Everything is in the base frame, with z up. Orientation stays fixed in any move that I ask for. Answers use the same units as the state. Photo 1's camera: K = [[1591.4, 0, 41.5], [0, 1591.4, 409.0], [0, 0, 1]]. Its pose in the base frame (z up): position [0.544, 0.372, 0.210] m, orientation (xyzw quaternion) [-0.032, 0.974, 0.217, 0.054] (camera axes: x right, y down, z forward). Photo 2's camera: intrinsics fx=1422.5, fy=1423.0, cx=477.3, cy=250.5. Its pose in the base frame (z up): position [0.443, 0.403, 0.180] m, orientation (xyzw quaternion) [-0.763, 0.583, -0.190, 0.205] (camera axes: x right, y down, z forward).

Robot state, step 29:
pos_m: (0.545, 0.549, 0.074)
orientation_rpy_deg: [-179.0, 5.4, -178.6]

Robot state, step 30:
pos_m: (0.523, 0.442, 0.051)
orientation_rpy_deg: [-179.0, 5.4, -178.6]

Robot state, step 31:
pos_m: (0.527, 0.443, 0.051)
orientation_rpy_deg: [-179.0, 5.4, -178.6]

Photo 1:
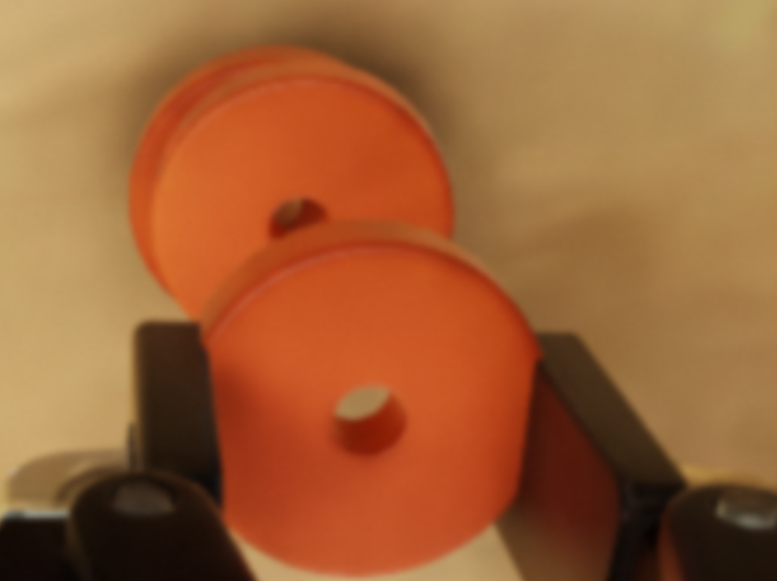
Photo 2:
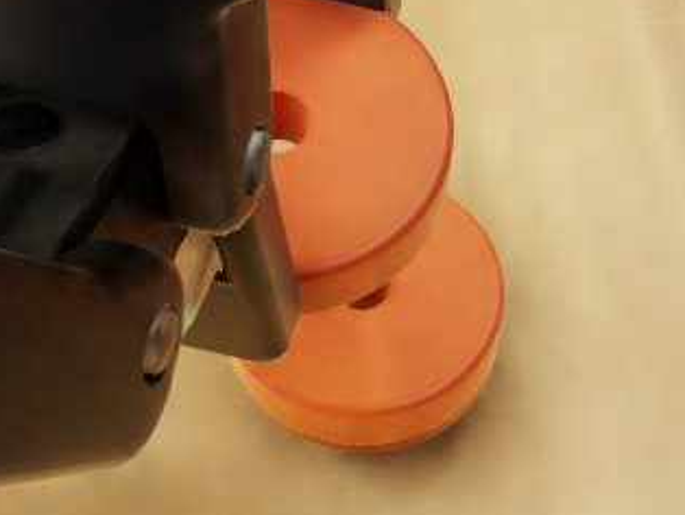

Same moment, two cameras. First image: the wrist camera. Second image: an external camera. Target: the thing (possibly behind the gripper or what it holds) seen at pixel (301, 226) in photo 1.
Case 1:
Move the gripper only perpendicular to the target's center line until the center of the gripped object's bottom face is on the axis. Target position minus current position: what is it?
(0.005, -0.007, 0.000)
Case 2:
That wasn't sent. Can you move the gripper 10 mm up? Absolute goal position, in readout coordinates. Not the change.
(0.527, 0.443, 0.061)
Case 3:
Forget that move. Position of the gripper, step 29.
(0.545, 0.549, 0.074)
